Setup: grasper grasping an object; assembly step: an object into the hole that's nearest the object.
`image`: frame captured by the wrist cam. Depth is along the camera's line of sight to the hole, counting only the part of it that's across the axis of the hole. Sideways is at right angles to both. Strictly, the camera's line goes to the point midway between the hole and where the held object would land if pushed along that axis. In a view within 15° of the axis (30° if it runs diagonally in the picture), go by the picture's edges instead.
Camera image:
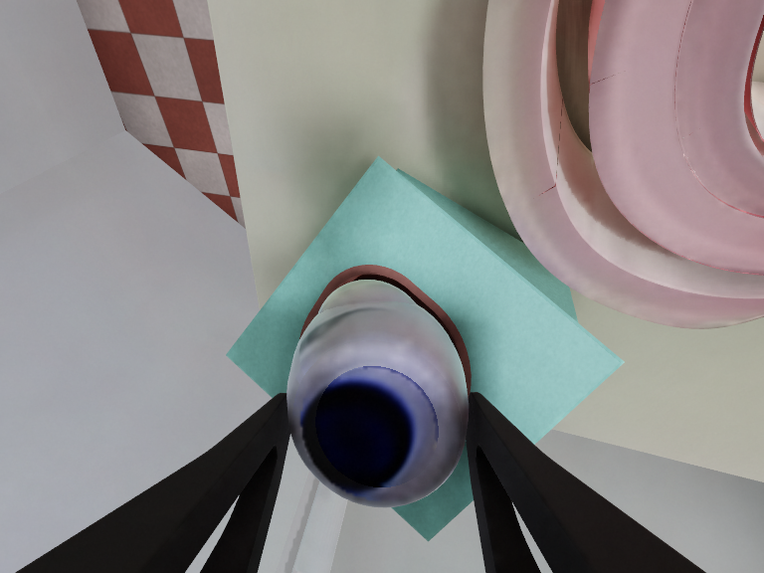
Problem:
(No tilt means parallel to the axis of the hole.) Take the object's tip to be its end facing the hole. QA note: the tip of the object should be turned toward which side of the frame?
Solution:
Right
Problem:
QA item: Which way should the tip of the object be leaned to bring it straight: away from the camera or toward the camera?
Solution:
The tip should be leaned 5° toward the camera.
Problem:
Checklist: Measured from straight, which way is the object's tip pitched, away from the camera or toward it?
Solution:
The tip is pitched 5° away from the camera.
